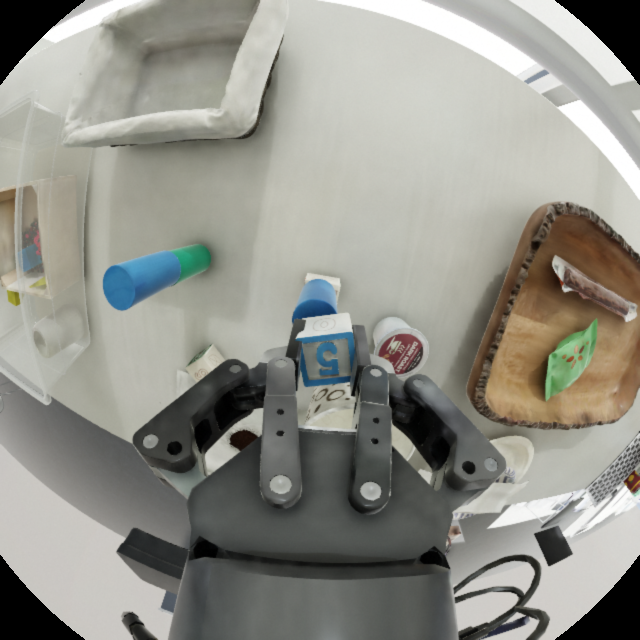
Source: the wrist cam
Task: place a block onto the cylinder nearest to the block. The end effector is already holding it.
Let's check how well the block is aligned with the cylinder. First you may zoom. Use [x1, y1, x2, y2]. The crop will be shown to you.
[250, 270, 380, 400]
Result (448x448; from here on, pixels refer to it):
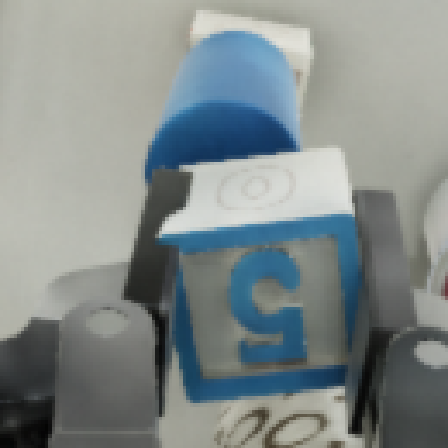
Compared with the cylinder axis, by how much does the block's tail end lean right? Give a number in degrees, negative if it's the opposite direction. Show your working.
Leading end at (268, 234)
20 mm back along its center line: (268, 287)
If it were straight, that would be at (268, 287)
The difference has a component of 0.3 px left
At about 6.3 px/mm, that's 0.3 / 6.3 = 0.0 mm
Its tail end leans asin(0.0 / 20) = 0° that way
So: 0
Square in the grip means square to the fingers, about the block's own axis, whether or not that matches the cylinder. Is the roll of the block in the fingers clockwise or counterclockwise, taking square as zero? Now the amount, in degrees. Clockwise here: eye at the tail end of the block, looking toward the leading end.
Counterclockwise, 13°
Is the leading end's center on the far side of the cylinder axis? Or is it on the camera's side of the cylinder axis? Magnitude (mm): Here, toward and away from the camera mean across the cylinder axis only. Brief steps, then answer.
Leading end at (268, 234), cylinder at (224, 176)
Gap along the axis ≈ 7.1 mm
Pushed straight on, it lands at (268, 218)
Its miss has a component of 38.7 px away from the camera
Scale that way ≈ 5.04 px/mm
Offset = 38.7 / 5.04 = 7.7 mm
So: Far side, 7.7 mm
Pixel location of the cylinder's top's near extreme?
(227, 99)
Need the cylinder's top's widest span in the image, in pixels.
161 px
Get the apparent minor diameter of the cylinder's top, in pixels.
147 px
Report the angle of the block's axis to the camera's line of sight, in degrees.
25°
